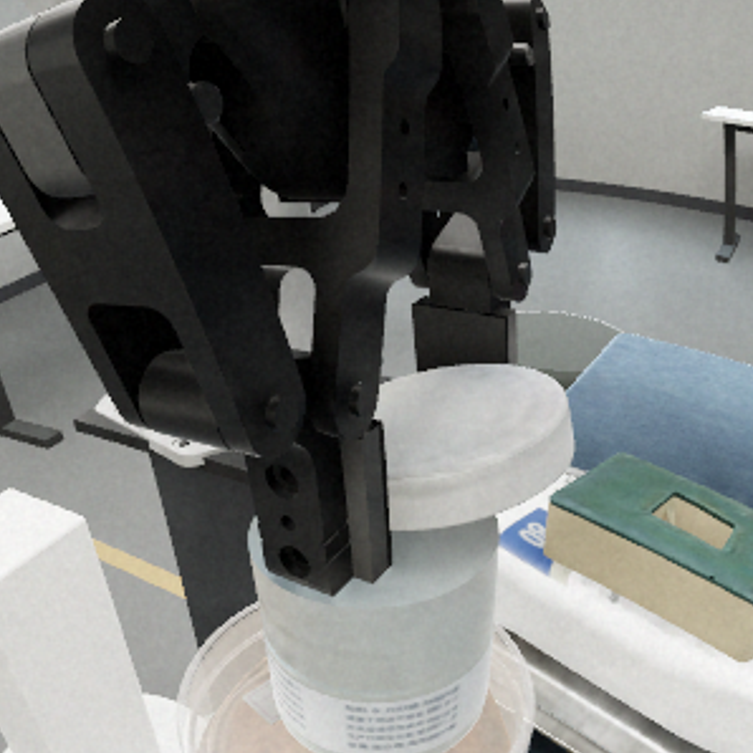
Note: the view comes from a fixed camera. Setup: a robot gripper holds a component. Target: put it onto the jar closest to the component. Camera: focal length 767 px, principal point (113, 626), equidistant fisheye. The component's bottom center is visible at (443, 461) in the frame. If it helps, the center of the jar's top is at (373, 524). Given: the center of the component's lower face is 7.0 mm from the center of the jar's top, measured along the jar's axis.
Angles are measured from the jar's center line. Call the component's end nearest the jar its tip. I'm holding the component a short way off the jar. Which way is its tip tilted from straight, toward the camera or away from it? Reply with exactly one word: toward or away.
toward
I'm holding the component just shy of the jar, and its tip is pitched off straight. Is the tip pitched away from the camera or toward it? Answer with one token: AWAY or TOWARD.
TOWARD
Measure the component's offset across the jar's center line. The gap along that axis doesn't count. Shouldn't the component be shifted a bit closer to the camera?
Yes
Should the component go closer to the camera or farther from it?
Closer
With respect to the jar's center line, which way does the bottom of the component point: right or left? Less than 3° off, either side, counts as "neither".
right
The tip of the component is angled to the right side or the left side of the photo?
It is angled to the right side.
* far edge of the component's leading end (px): (438, 412)
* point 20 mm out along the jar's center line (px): (365, 429)
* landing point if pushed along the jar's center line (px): (444, 492)
